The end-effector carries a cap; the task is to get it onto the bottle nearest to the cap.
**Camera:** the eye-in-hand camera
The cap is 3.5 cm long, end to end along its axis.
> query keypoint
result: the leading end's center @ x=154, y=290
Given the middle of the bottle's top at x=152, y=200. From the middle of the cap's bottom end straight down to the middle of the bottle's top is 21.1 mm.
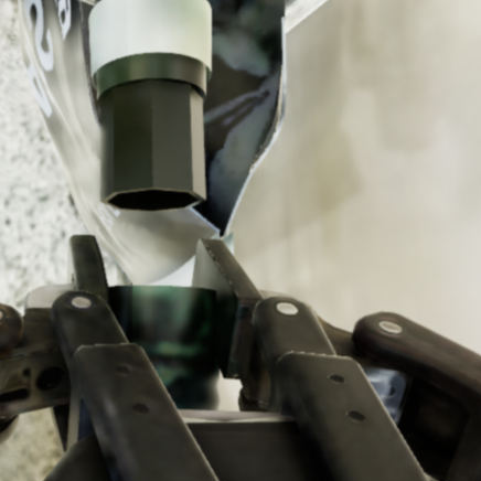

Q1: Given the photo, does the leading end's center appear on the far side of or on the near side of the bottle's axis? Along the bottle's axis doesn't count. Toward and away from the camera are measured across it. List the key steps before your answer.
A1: Leading end at x=154, y=290, bottle at x=152, y=200
Gap along the axis ≈ 21.1 mm
Pushed straight on, it lands at x=153, y=210
Its miss has a component of 9.6 px to the far side
Scale that way ≈ 0.89 px/mm
Offset = 9.6 / 0.89 = 10.8 mm
=> Far side
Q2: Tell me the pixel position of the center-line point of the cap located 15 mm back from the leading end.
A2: x=155, y=350
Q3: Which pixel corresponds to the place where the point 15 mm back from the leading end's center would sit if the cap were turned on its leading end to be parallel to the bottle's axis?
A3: x=155, y=350
